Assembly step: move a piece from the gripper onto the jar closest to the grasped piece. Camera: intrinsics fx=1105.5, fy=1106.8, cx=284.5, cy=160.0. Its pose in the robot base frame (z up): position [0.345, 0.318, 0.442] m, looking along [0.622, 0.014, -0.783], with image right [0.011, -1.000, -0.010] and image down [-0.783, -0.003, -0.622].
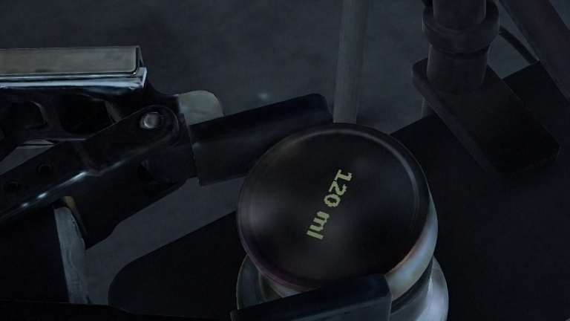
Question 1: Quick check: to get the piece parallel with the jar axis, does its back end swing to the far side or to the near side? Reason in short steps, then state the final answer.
Lower end at (343, 230)
10 mm back along its center line: (335, 214)
If it were straight, that would be at (344, 208)
The difference has a component of 6.0 px to the near side
At about 3.17 px/mm, that's 6.0 / 3.17 = 1.9 mm
Its back end leans asin(1.9 / 10) = 11° that way, so its lower end points to the far side
Final answer: far side
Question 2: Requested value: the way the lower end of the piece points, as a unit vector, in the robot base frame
[0.17, -0.24, -0.95]
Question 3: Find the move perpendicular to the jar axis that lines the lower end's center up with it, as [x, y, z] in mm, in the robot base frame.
[0.4, -0.7, 0.0]
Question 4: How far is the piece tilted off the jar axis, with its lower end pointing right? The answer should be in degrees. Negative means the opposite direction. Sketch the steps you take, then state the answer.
Lower end at (343, 230)
10 mm back along its center line: (335, 214)
If it were straight, that would be at (344, 208)
The difference has a component of 8.9 px left
At about 3.91 px/mm, that's 8.9 / 3.91 = 2.3 mm
Its back end leans asin(2.3 / 10) = 13° that way, so its lower end points right
Final answer: 13
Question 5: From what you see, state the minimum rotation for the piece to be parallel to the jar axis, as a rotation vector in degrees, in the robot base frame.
[14, 10, 0]
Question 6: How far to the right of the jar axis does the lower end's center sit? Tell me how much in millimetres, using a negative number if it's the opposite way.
-0.7
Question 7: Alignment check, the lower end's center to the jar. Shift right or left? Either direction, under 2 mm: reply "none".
none
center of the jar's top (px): (345, 248)
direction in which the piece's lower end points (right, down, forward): [0.25, 0.46, 0.85]
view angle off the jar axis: 34 degrees
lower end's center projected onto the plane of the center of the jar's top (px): (342, 249)
